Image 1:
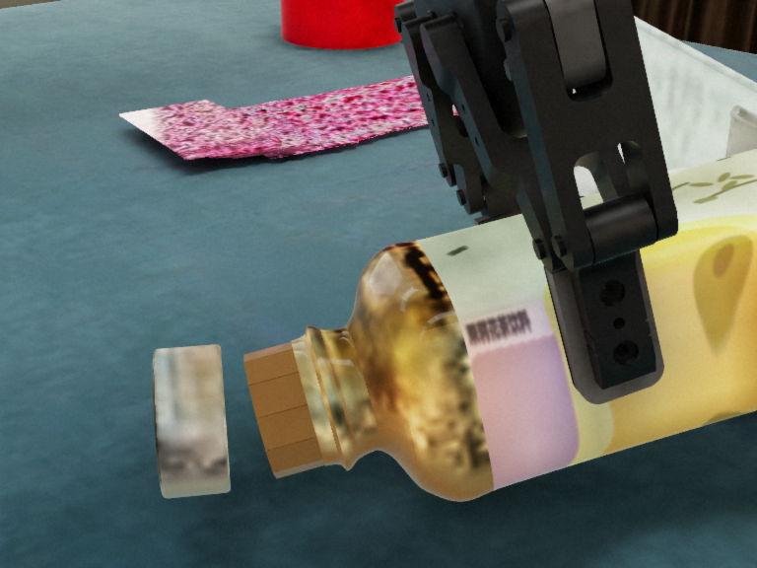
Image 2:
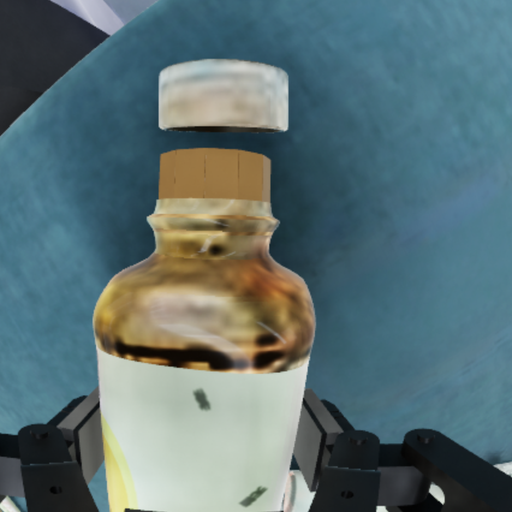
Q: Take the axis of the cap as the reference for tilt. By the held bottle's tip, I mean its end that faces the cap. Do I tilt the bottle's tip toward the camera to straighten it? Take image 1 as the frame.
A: Yes.
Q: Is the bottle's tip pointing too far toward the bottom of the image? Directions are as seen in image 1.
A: Yes
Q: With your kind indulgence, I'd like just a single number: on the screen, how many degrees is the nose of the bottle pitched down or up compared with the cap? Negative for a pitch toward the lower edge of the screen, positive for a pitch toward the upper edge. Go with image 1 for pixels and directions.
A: -10.9°
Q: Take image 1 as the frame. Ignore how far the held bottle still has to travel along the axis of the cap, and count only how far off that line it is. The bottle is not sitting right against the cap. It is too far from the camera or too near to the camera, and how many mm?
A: Too near to the camera, by 2.6 mm.
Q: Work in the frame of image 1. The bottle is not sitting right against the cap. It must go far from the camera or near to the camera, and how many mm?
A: Far from the camera, by 2.6 mm.
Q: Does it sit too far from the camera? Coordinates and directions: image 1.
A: No.
